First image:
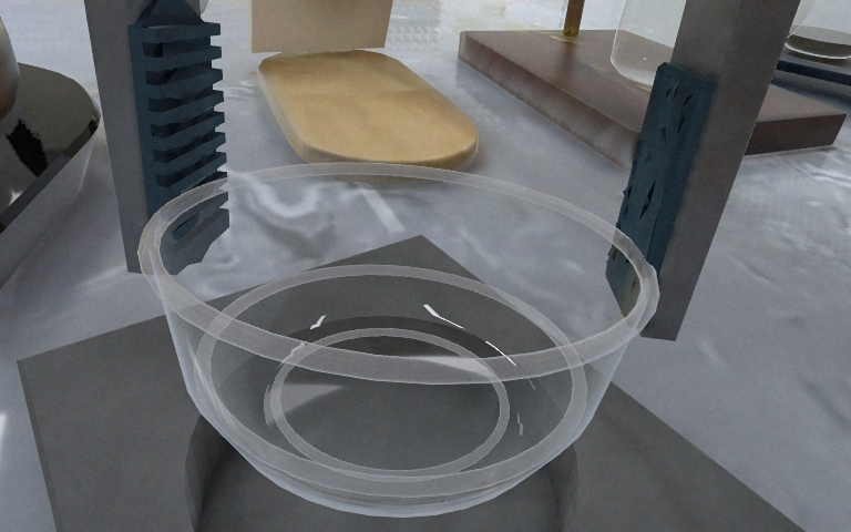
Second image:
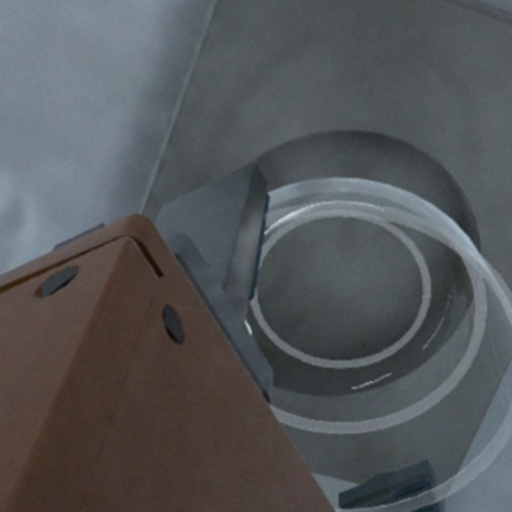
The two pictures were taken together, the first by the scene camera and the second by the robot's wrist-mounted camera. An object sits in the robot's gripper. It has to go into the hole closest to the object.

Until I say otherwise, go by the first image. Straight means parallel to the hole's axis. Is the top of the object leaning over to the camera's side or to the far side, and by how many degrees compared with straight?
To the far side, 9 degrees.
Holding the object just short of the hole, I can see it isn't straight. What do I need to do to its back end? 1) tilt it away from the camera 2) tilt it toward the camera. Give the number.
2
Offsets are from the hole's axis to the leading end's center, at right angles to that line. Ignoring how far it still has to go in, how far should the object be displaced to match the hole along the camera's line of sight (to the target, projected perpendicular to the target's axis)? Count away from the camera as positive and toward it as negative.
-1.3 mm
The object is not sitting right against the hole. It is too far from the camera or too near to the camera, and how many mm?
Too far from the camera, by 1.3 mm.
